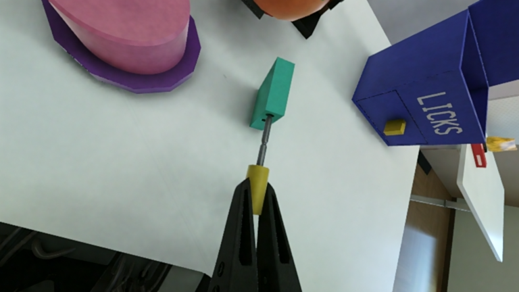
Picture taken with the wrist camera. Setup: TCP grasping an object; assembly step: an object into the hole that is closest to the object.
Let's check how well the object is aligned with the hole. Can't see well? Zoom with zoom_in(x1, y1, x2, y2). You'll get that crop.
zoom_in(220, 90, 320, 190)
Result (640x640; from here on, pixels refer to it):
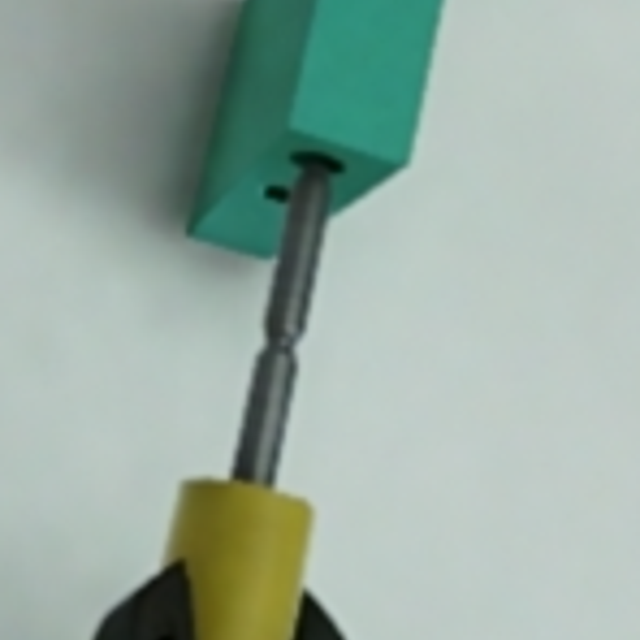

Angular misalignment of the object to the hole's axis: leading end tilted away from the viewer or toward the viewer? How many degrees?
7° away

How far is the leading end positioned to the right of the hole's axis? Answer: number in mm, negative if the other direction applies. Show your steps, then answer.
Leading end at [316, 167], hole at [317, 163]
Gap along the axis ≈ 1.0 mm
Pushed straight in, it lands at [318, 161]
Its miss has a component of 0.4 px to the right
Scale that way ≈ 7.02 px/mm
Offset = 0.4 / 7.02 = 0.1 mm
Answer: 0.1

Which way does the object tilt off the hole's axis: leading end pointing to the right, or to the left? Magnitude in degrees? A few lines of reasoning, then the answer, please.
Leading end at [316, 167]
50 mm back along its center line: [245, 512]
If it were straight, that would be at [239, 514]
The difference has a component of 5.7 px to the right
At about 7.62 px/mm, that's 5.7 / 7.62 = 0.7 mm
Its tail end leans asin(0.7 / 50) = 1° that way, so its leading end points to the left
Answer: 1° left

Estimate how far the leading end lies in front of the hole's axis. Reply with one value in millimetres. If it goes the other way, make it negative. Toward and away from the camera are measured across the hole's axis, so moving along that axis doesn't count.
0.7

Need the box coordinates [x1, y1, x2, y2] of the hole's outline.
[289, 151, 345, 174]

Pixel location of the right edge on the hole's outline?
[345, 169]

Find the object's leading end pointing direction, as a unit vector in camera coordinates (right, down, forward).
[0.20, -0.94, 0.28]

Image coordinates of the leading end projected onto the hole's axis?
[316, 169]
